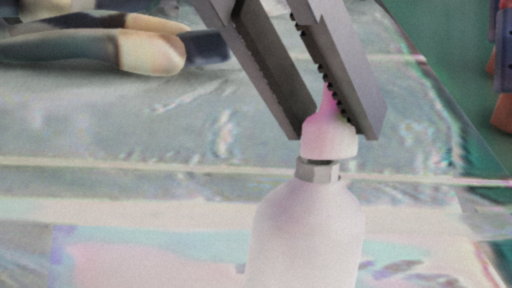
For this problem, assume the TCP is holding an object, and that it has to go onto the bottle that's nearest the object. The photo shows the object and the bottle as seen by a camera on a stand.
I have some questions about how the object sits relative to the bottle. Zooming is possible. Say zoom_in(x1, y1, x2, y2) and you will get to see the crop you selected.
zoom_in(290, 70, 410, 190)
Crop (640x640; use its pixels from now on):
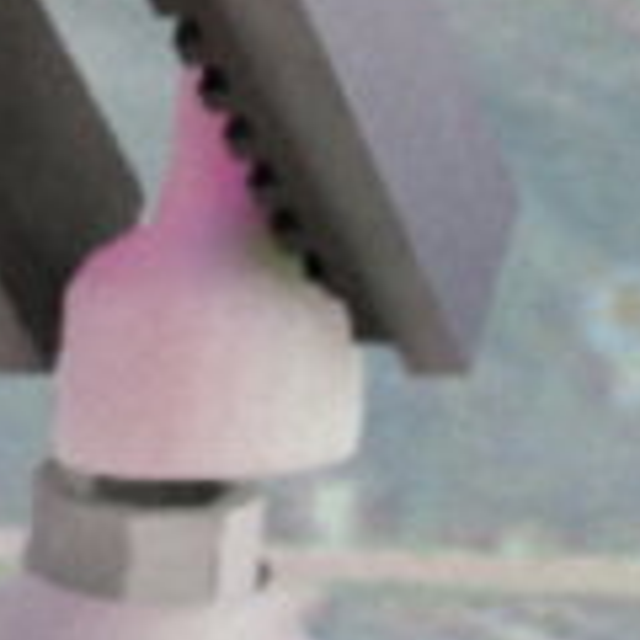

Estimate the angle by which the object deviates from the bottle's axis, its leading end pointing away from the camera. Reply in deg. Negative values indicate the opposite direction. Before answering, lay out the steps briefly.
If it were straight, the object would be seen about 72° from end-on
It's seen about 77° from end-on
Its back end leans 77 - 72 = 5° away from the camera, so its leading end points toward the camera
Answer: -5

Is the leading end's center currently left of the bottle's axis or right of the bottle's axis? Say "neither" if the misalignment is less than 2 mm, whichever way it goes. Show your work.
Leading end at [203, 463], bottle at [149, 480]
Gap along the axis ≈ 1.3 mm
Pushed straight on, it lands at [201, 485]
Its miss has a component of 52.7 px right
Scale that way ≈ 18.18 px/mm
Offset = 52.7 / 18.18 = 2.9 mm
Answer: Right

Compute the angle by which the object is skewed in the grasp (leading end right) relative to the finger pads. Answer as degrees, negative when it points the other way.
-7
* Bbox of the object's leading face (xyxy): [55, 429, 354, 499]
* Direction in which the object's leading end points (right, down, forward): [-0.03, 0.97, 0.22]
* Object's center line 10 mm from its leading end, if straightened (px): [218, 290]
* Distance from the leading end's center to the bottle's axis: 2.9 mm
